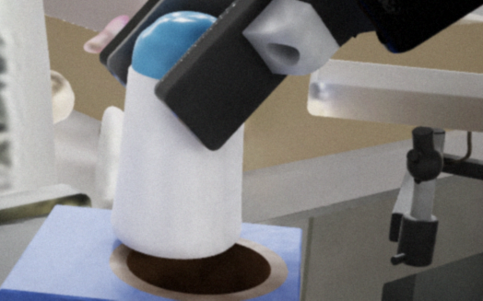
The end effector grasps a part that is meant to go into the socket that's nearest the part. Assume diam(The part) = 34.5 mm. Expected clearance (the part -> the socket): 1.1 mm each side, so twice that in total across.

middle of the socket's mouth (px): [198, 263]
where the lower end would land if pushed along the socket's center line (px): [174, 242]

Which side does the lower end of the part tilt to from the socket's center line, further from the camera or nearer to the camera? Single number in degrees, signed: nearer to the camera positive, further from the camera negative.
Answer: -1
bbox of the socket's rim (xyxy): [126, 236, 271, 294]
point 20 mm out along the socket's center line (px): [204, 189]
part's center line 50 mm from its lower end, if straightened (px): [187, 51]
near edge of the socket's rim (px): [197, 294]

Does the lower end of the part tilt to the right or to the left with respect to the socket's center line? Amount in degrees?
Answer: 0 deg
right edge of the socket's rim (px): [270, 268]
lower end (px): [175, 236]

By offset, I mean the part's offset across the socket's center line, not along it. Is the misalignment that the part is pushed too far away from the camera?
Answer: Yes

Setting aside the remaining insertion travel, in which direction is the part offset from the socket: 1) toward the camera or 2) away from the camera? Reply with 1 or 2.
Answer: 2
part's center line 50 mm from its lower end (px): [188, 52]
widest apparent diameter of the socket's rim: 145 px
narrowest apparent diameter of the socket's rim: 58 px
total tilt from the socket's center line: 1 deg
